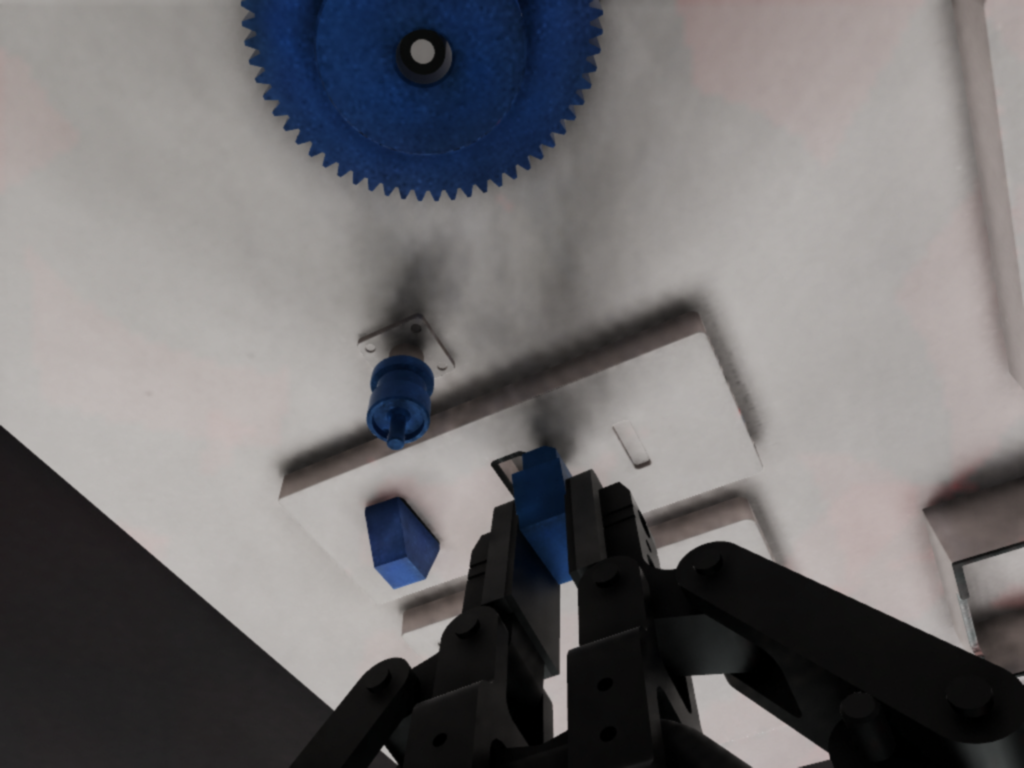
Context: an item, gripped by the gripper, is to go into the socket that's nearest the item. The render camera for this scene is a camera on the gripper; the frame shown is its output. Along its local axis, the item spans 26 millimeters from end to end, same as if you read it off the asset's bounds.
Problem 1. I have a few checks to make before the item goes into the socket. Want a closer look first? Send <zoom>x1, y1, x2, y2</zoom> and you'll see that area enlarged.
<zoom>460, 300, 730, 570</zoom>
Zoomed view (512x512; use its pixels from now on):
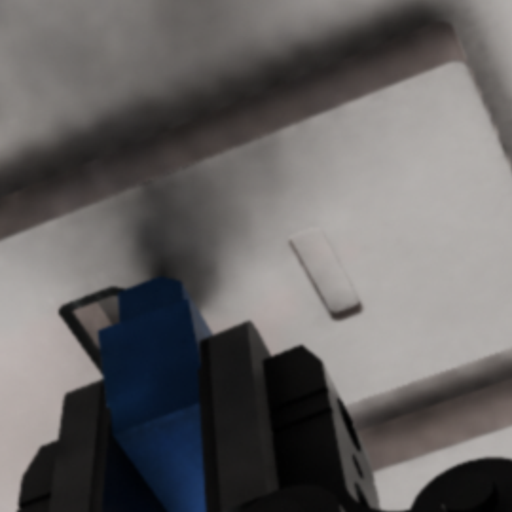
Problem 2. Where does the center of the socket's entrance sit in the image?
[133, 343]
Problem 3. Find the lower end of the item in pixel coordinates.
[172, 324]
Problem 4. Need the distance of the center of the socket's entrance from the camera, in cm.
22.0 cm
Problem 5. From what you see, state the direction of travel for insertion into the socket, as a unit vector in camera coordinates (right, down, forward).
[-0.03, -0.62, 0.78]
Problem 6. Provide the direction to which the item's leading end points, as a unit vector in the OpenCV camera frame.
[-0.06, -0.59, 0.81]
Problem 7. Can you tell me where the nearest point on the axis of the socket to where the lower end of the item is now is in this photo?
[134, 370]
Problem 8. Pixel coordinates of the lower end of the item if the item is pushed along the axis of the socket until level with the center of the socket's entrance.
[170, 298]
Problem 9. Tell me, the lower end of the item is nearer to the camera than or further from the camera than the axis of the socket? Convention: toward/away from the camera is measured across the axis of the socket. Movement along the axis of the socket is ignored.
nearer
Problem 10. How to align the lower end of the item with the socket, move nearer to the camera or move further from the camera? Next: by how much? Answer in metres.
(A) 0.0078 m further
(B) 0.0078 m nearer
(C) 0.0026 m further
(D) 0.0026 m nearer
A
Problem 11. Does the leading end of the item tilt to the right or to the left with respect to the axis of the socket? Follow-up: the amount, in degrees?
left, 2°
